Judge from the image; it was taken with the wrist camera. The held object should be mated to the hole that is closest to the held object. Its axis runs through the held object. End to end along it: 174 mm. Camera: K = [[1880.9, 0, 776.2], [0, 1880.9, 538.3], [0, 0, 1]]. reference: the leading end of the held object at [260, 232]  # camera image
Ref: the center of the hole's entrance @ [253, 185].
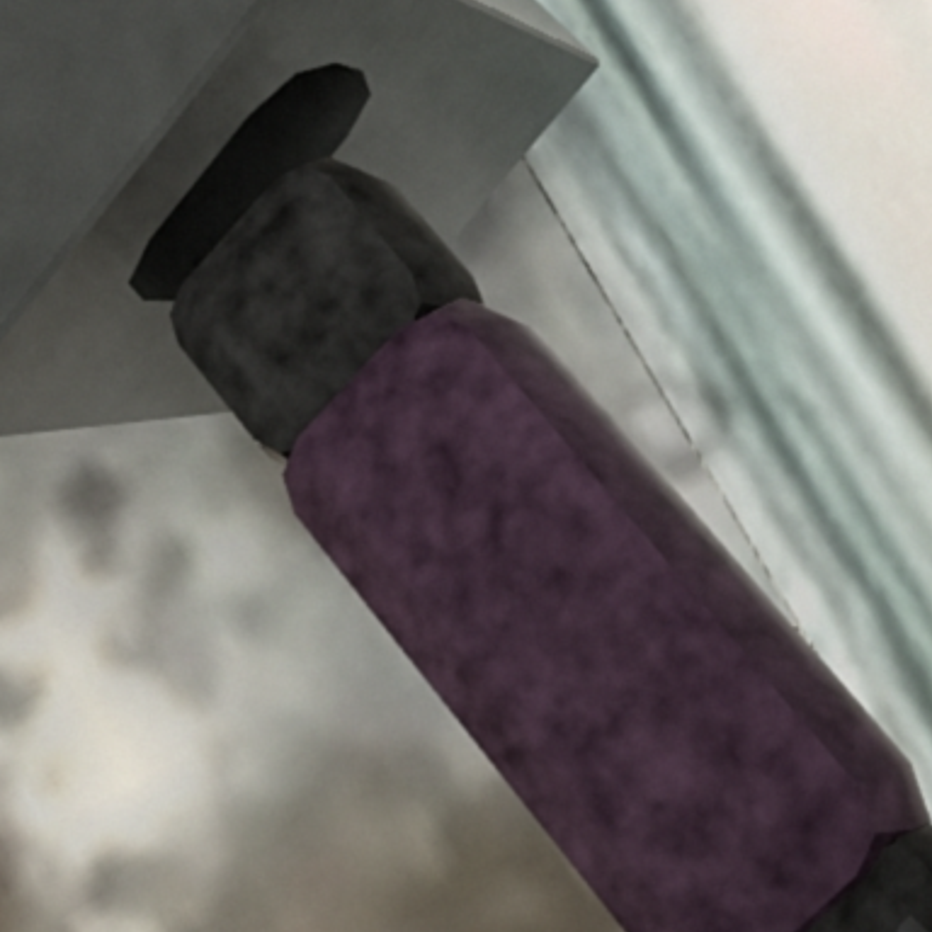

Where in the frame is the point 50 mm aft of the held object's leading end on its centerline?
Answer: [714, 785]
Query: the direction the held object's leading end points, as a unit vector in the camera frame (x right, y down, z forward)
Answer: [-0.64, -0.73, 0.24]
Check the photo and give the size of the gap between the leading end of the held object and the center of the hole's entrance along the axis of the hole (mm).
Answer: 4 mm
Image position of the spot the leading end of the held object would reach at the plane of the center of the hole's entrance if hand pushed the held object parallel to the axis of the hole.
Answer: [222, 195]
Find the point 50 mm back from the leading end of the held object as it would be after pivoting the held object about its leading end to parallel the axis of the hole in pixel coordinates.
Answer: [782, 736]
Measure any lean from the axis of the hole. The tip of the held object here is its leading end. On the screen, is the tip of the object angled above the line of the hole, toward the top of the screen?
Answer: Yes
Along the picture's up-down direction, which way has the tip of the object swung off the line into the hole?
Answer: Upward
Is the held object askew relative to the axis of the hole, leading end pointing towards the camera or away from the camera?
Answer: Away
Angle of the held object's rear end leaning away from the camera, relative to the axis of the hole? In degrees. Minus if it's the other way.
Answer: -11
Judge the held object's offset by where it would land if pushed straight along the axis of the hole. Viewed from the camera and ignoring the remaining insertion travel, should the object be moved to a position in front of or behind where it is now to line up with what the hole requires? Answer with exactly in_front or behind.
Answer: behind
